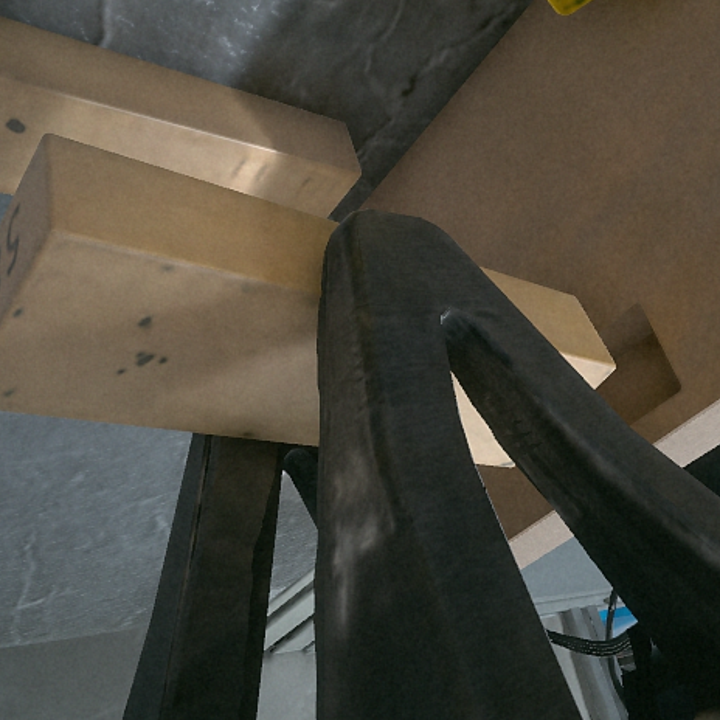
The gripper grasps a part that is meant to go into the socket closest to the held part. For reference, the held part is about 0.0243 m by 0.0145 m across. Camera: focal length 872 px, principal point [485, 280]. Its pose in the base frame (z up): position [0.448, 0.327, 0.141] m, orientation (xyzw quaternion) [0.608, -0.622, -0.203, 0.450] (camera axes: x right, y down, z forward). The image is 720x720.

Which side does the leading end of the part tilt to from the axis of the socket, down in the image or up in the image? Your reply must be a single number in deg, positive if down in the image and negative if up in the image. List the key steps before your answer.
Leading end at [545, 382]
50 mm back along its center line: [241, 319]
If it were straight, that would be at [237, 356]
The difference has a component of 37.2 px up in the image
At about 8.9 px/mm, that's 37.2 / 8.9 = 4.2 mm
Its back end leans asin(4.2 / 50) = 5° that way, so its leading end points down in the image
Answer: 5
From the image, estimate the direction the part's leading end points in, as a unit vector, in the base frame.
[-0.54, -0.84, 0.07]
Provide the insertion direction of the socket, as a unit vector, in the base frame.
[-0.50, -0.86, 0.00]
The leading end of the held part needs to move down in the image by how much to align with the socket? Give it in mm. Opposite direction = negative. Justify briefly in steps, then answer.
Leading end at [545, 382], socket at [603, 386]
Gap along the axis ≈ 13.7 mm
Pushed straight in, it lands at [604, 387]
Its miss has a component of 0.9 px down in the image
Scale that way ≈ 6.26 px/mm
Offset = 0.9 / 6.26 = 0.1 mm
Answer: -0.1
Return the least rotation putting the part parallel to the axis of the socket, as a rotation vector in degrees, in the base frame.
[4, -2, 2]
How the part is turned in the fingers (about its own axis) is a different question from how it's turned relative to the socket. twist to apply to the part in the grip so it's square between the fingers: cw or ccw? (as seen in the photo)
cw
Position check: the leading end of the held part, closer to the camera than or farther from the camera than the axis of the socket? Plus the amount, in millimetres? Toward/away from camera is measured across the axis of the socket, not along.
0.3 mm closer
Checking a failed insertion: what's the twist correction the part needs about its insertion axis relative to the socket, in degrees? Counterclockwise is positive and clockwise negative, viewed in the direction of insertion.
-9°
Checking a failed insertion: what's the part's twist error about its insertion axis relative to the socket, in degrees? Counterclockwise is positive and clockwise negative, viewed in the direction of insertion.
9°
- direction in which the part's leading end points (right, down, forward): [0.73, 0.22, 0.64]
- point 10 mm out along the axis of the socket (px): [560, 382]
